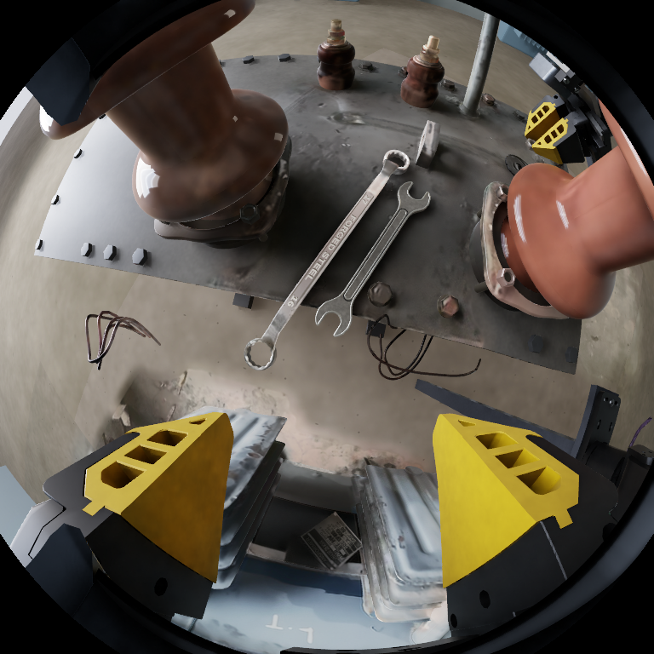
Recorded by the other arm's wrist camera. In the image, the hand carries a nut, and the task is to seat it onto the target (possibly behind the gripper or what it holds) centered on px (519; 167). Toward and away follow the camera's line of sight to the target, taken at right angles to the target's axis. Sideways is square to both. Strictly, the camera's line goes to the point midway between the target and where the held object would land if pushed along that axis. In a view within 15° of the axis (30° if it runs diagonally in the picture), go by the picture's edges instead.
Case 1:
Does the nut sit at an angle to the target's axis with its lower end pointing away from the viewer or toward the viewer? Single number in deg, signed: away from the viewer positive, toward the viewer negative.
5

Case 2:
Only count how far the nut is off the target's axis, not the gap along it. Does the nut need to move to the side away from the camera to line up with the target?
No
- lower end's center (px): x=530, y=146
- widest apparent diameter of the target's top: 33 px
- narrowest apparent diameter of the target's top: 17 px
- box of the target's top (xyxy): [505, 154, 531, 181]
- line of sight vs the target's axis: 55 degrees
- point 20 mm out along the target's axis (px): x=526, y=159
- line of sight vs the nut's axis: 55 degrees
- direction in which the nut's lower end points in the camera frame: [0.12, 0.04, 0.99]
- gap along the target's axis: 31.2 mm
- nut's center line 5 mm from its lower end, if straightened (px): x=532, y=144
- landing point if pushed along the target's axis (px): x=518, y=158
